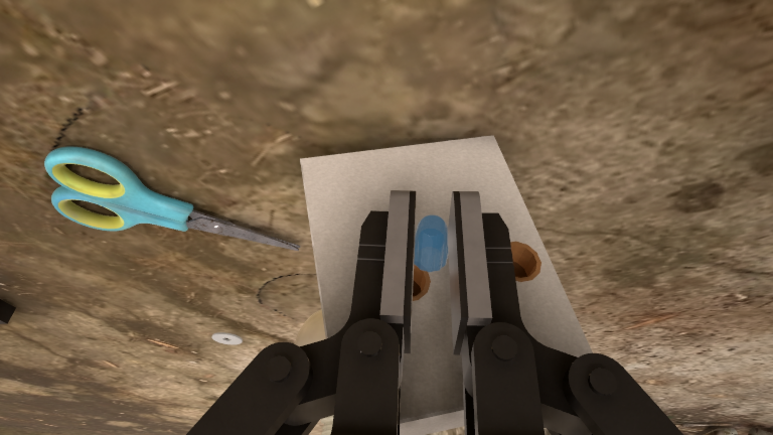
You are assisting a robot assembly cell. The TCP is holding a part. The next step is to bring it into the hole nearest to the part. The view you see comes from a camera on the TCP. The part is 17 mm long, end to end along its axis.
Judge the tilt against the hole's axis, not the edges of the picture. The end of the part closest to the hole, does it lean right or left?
It leans right.

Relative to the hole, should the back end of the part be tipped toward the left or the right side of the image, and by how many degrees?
Toward the right side, 5 degrees

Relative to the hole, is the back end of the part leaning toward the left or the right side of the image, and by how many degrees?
Toward the left side, 5 degrees

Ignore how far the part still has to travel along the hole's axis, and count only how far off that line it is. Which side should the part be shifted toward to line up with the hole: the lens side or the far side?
the lens side

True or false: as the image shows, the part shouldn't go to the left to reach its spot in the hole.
False

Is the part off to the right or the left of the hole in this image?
The right

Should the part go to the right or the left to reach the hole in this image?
The left
